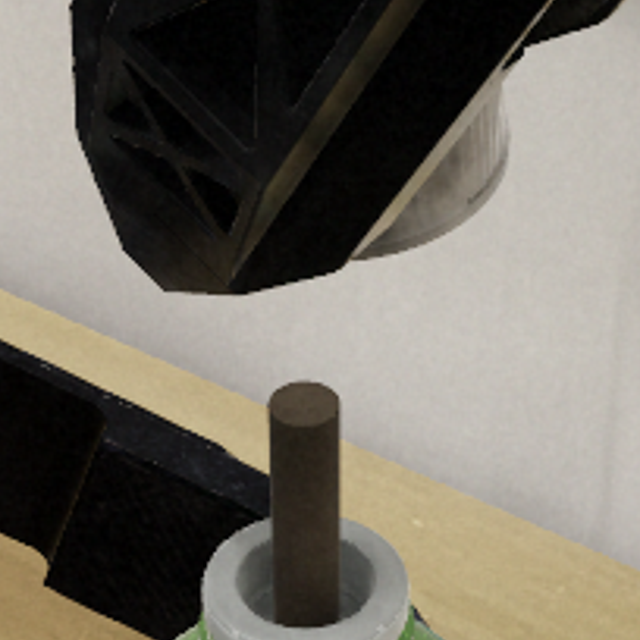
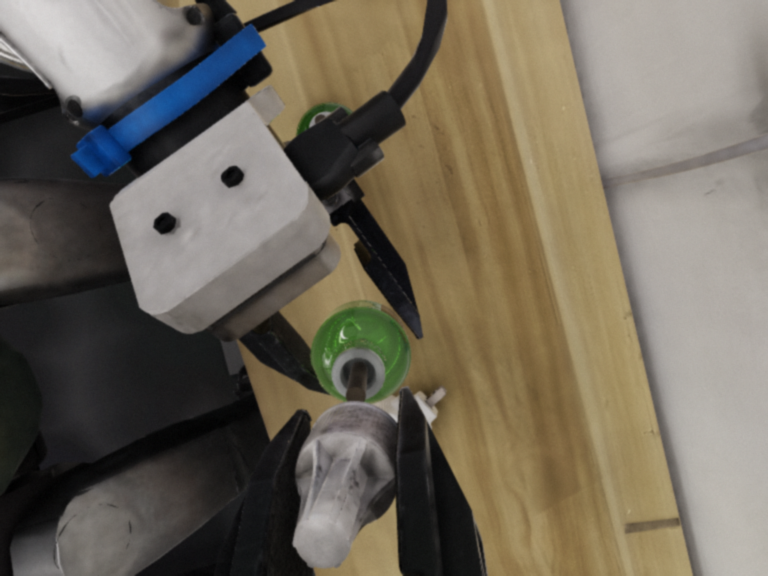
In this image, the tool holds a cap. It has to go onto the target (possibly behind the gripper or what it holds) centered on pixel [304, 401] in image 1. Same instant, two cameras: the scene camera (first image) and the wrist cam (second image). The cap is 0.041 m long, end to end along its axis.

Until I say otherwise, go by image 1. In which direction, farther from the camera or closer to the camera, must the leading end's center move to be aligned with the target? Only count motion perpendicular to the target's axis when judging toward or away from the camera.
Farther
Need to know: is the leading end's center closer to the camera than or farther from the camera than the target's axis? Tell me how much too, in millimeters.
3 mm closer
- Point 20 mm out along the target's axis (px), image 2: [353, 419]
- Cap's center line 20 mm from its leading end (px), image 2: [342, 487]
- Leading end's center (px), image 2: [357, 447]
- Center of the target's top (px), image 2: [355, 396]
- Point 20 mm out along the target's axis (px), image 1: [302, 227]
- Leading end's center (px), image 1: [347, 155]
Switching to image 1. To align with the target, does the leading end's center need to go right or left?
Left
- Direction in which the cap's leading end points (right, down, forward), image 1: [0.08, 0.71, 0.70]
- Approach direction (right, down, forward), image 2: [-0.02, -0.13, 0.99]
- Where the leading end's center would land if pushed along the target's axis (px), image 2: [360, 408]
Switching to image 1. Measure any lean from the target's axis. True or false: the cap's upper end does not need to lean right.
false
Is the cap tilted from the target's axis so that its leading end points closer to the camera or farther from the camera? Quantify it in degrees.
7 degrees farther
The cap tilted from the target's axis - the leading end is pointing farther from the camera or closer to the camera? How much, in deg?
7 degrees farther
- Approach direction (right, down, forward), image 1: [-0.01, 0.79, 0.62]
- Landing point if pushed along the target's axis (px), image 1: [346, 418]
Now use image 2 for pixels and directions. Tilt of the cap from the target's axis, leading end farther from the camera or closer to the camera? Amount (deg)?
3 degrees closer
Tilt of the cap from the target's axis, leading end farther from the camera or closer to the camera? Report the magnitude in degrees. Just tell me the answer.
3 degrees closer
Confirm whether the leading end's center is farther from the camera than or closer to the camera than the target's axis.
Farther
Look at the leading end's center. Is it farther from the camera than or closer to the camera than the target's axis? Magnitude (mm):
4 mm farther
